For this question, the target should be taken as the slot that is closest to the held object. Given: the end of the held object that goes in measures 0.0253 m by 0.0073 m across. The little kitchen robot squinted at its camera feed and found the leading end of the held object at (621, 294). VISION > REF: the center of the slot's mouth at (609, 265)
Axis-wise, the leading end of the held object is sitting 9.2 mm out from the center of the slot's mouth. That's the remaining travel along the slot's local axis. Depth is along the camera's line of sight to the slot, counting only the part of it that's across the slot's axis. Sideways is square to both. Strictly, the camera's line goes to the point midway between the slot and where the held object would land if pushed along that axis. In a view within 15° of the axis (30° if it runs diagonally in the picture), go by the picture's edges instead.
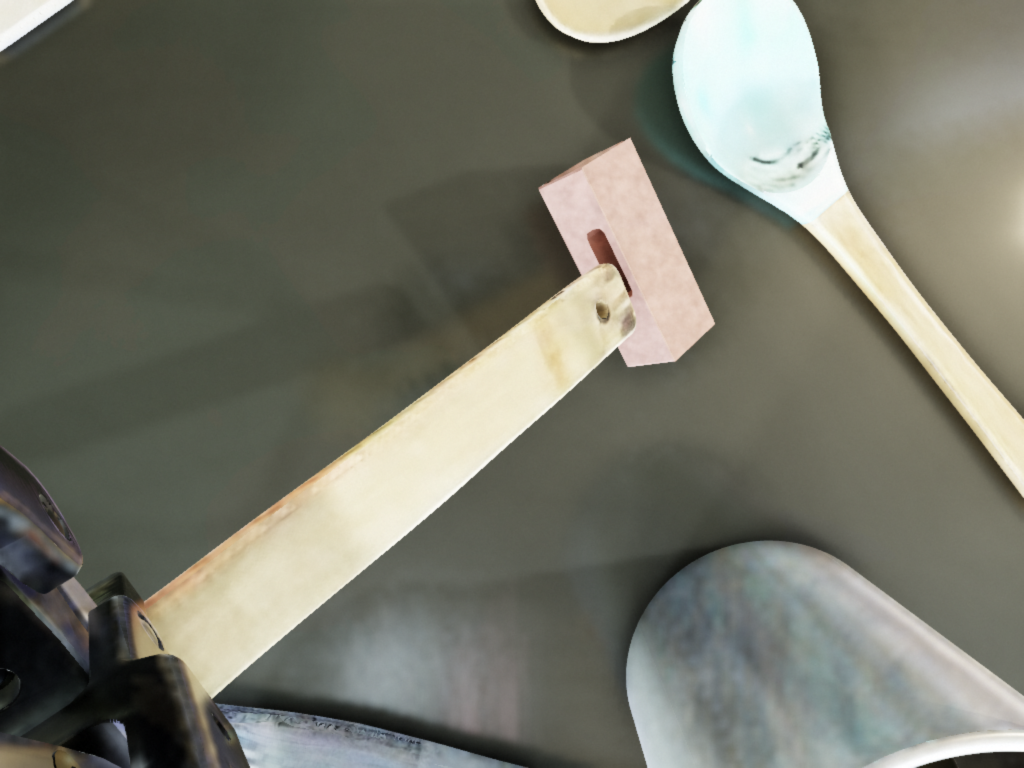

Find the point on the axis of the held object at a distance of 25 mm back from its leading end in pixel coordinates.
(582, 325)
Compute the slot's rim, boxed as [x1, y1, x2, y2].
[583, 226, 635, 301]
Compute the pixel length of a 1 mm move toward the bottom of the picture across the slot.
2.9
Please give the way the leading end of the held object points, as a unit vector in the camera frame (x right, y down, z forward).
[0.58, -0.47, 0.67]
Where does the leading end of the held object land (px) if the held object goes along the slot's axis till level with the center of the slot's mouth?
(637, 281)
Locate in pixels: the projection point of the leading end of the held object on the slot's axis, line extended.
(593, 277)
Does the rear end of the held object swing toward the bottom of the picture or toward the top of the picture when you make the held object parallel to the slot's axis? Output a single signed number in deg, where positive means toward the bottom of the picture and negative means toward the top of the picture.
0.3
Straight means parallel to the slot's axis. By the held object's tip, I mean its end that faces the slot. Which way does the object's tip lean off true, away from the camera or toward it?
Away
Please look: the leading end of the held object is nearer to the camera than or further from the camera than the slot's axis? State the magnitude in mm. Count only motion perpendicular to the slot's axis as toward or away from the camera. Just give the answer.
6.0 mm nearer
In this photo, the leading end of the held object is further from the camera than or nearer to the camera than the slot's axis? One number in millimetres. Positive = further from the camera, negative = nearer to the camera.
-6.0
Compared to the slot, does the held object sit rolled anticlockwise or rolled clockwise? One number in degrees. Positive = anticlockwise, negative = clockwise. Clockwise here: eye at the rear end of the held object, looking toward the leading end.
-3.0
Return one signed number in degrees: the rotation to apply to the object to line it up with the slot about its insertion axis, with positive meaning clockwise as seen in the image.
-3.0
